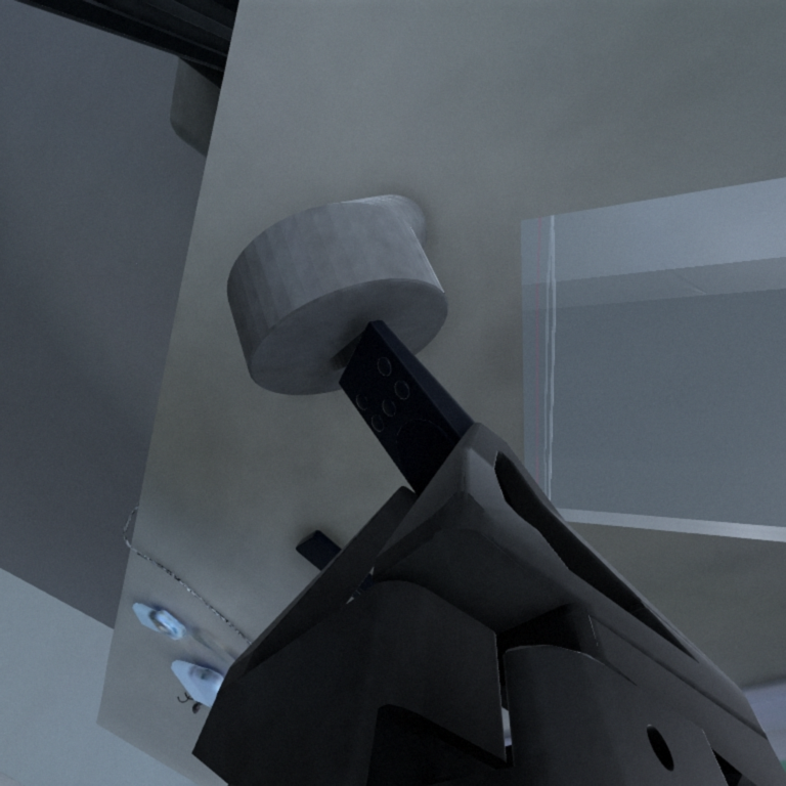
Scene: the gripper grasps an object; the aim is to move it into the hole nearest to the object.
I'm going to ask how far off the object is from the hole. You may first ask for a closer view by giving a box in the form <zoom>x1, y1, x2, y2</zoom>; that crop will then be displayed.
<zoom>210, 230, 540, 560</zoom>
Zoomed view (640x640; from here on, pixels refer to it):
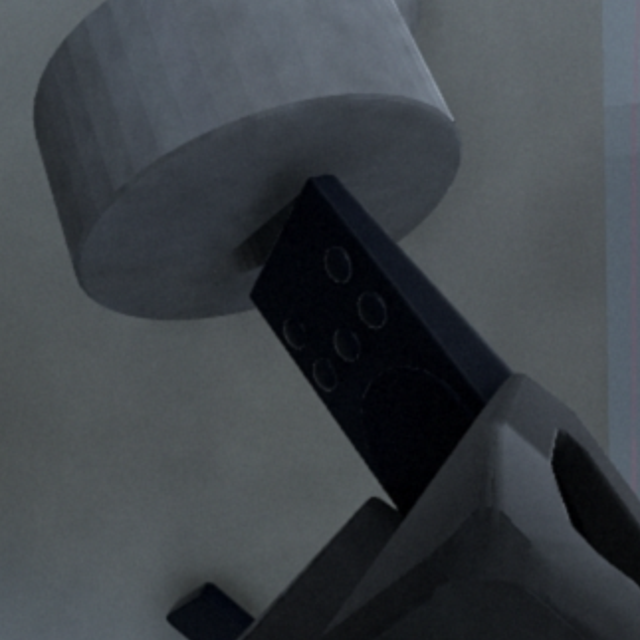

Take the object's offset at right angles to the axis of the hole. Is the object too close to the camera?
Yes.

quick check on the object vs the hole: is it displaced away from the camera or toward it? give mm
toward the camera, 13.8 mm

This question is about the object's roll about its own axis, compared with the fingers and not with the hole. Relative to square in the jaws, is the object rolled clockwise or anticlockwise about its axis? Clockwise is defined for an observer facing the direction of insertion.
anticlockwise

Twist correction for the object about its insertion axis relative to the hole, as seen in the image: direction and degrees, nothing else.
clockwise 18°

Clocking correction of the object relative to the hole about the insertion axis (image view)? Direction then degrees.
CW 18 deg

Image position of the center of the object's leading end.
(290, 235)

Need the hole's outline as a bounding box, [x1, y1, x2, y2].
[215, 178, 348, 273]

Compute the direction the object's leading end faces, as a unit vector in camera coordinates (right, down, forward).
[-0.58, -0.76, 0.28]

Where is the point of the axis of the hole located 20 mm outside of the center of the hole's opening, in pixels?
(311, 307)

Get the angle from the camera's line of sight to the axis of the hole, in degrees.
65°

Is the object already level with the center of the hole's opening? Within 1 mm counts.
no

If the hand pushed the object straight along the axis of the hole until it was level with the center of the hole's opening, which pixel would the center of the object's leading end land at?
(277, 202)
